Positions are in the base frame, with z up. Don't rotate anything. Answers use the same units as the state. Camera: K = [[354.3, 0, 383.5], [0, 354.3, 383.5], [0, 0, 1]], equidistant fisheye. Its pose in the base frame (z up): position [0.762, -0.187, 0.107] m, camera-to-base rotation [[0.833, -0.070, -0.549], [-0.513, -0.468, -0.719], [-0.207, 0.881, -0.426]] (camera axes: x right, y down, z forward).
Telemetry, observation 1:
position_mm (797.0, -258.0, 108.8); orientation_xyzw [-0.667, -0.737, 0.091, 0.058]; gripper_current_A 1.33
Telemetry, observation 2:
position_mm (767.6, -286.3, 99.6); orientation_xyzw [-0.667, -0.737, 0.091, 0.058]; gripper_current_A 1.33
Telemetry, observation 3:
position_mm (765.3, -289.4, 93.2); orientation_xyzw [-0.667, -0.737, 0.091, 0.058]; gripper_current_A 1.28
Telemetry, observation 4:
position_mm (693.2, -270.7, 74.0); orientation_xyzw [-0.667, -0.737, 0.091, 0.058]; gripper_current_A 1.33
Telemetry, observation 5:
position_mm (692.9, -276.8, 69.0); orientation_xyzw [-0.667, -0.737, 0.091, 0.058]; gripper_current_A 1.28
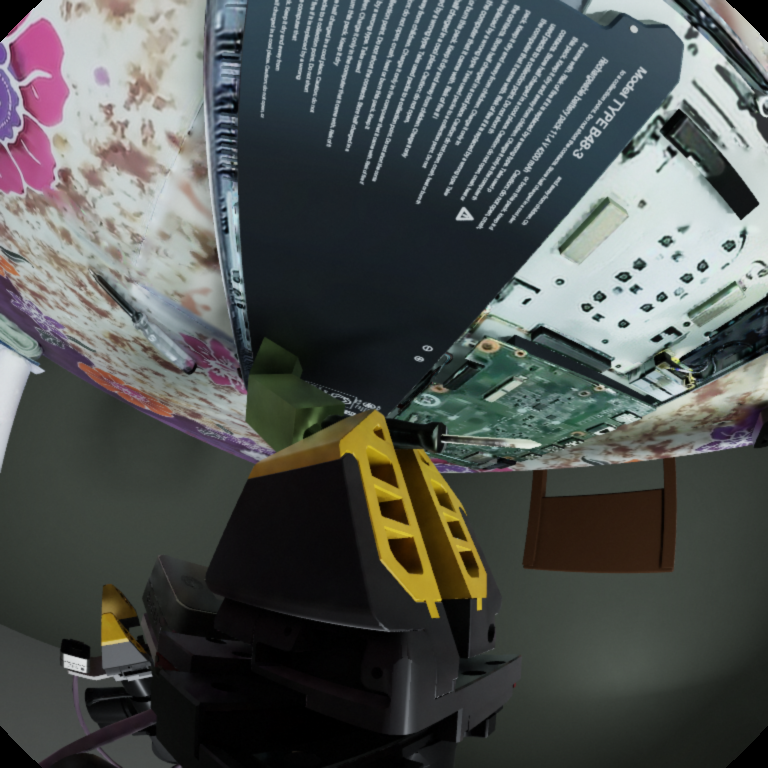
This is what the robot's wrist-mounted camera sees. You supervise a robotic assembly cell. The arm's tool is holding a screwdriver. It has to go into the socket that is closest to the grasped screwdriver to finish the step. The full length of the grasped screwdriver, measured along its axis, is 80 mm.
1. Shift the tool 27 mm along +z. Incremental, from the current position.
(0.0, 0.0, 27.0)
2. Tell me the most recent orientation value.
[-0.667, -0.737, 0.091, 0.058]
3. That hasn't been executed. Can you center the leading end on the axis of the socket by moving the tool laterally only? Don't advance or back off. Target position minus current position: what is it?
(-2.4, -0.4, 5.4)
